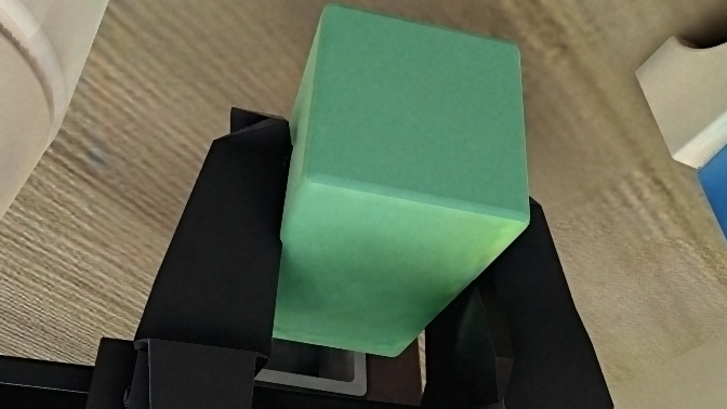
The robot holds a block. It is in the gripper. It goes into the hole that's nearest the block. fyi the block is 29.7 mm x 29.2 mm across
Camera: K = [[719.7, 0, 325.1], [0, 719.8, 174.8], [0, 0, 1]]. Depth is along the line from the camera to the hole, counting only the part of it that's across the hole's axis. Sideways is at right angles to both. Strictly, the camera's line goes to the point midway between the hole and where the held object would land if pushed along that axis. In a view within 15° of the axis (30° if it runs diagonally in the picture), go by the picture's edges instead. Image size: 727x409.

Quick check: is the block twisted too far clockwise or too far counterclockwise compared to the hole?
clockwise
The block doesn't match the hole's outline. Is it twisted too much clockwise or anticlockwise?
clockwise
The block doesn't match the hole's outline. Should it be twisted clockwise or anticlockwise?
anticlockwise
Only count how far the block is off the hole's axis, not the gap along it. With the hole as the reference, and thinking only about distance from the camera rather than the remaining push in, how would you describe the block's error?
Closer to the camera than the target
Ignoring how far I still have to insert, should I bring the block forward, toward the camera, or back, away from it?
I should bring it back.
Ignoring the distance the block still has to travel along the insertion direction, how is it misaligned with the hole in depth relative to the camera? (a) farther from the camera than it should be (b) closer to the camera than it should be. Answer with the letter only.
b
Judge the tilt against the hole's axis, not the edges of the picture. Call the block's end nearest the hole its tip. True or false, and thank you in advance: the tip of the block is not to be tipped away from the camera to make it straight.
True
